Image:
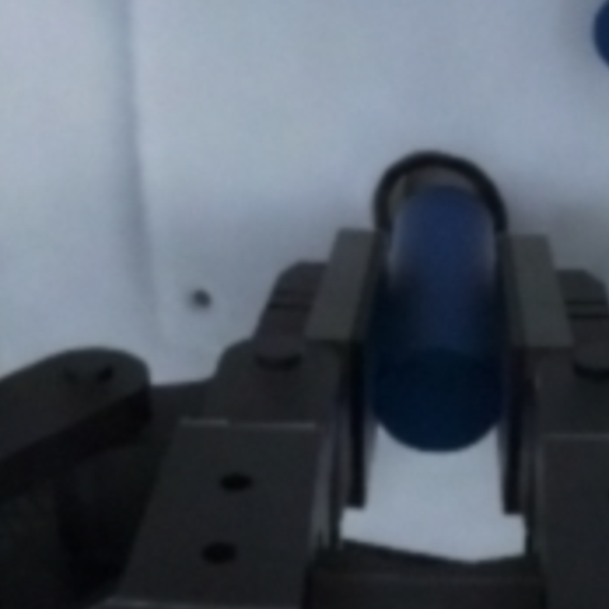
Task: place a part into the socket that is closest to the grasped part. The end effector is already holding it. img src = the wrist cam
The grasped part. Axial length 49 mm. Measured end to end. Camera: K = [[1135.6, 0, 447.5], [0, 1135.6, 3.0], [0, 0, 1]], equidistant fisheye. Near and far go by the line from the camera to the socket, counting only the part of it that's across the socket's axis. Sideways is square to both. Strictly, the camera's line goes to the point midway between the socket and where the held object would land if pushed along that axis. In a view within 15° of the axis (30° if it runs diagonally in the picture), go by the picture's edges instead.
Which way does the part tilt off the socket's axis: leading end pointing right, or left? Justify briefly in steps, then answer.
Leading end at (443, 228)
30 mm back along its center line: (440, 324)
If it were straight, that would be at (388, 318)
The difference has a component of 46.9 px right
At about 7.45 px/mm, that's 46.9 / 7.45 = 6.3 mm
Its rear end leans asin(6.3 / 30) = 12° that way, so its leading end points left
So: Left

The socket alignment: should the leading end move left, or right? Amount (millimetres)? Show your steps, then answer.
Leading end at (443, 228), socket at (438, 216)
Gap along the axis ≈ 4.4 mm
Pushed straight in, it lands at (450, 217)
Its miss has a component of 11.3 px right
Scale that way ≈ 6.19 px/mm
Offset = 11.3 / 6.19 = 1.8 mm
So: Left, 1.8 mm

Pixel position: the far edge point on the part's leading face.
(420, 267)

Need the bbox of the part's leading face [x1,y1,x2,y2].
[394, 183, 493, 272]

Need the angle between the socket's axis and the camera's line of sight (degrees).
28°

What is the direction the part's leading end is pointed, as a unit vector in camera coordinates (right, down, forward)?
[0.01, -0.25, 0.97]

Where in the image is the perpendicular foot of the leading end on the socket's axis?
(431, 227)
